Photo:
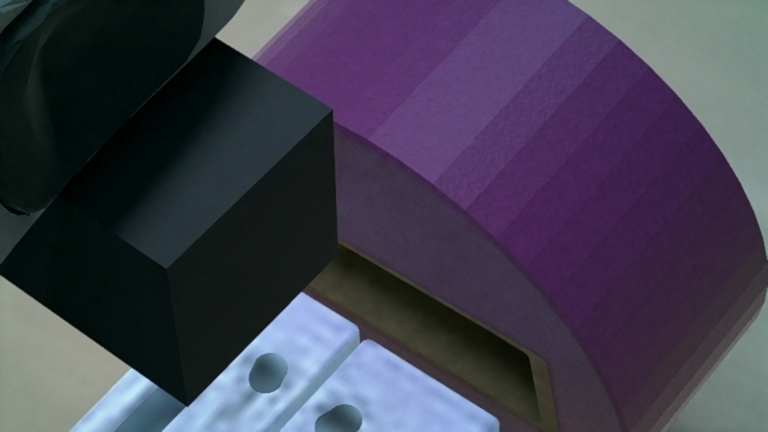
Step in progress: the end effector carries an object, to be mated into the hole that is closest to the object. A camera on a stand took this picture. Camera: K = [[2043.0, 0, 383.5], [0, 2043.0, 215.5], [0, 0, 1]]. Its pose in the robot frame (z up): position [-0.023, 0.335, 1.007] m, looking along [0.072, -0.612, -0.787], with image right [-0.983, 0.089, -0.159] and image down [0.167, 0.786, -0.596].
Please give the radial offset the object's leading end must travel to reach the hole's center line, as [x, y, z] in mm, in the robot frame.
[2.3, -2.3, 0.0]
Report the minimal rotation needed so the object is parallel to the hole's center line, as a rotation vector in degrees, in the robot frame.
[-3, 3, -1]
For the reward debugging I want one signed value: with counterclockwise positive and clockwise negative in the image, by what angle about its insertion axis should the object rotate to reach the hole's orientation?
7°
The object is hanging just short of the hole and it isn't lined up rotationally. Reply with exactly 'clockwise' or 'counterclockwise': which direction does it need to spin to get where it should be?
counterclockwise
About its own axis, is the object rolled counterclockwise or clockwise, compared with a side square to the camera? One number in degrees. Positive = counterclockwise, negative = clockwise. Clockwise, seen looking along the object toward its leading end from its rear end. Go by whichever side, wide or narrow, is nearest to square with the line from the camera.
22
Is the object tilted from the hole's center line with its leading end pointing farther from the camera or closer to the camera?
farther
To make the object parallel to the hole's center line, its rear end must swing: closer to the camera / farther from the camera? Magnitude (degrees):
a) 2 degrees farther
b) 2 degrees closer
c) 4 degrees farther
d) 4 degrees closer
c
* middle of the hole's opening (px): [398, 309]
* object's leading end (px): [372, 361]
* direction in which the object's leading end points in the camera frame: [0.62, -0.64, 0.45]
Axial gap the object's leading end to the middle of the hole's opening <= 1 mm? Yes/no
no
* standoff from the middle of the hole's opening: 11.8 mm
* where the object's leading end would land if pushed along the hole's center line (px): [411, 317]
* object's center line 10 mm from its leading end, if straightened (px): [338, 399]
